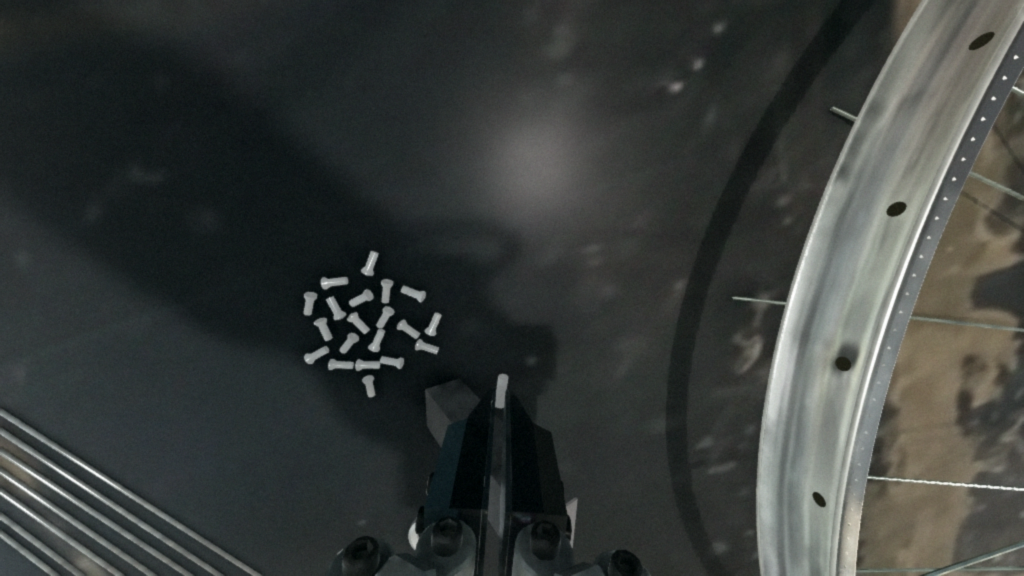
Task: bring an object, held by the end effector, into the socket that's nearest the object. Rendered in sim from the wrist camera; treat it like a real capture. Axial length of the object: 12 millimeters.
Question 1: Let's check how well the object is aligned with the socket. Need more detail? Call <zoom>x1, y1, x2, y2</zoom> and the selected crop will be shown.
<zoom>430, 350, 580, 500</zoom>
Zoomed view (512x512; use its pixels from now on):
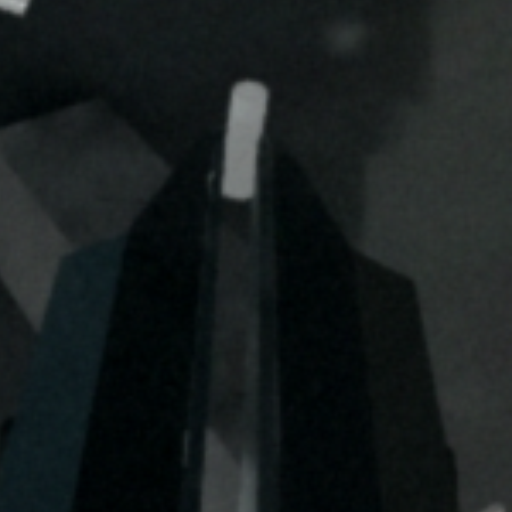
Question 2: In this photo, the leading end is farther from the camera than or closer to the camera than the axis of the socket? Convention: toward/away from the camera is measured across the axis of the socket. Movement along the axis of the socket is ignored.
closer
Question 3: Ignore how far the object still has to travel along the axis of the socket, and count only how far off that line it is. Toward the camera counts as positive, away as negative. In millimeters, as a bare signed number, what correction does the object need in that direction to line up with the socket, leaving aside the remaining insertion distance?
-1.9
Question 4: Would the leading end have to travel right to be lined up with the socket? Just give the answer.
yes
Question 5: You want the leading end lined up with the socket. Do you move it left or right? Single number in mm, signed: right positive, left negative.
2.4
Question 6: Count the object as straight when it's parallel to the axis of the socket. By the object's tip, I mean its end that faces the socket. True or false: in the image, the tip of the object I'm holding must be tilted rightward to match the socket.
True
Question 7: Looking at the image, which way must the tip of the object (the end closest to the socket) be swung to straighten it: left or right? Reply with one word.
right
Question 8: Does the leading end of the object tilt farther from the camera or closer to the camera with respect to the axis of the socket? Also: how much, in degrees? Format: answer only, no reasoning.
farther, 3.3°
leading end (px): (236, 187)
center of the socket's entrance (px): (253, 366)
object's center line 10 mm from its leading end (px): (247, 109)
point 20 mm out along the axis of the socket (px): (257, 220)
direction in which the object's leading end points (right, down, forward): [-0.13, 0.94, 0.32]
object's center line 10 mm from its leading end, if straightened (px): (238, 106)
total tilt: 6.6°
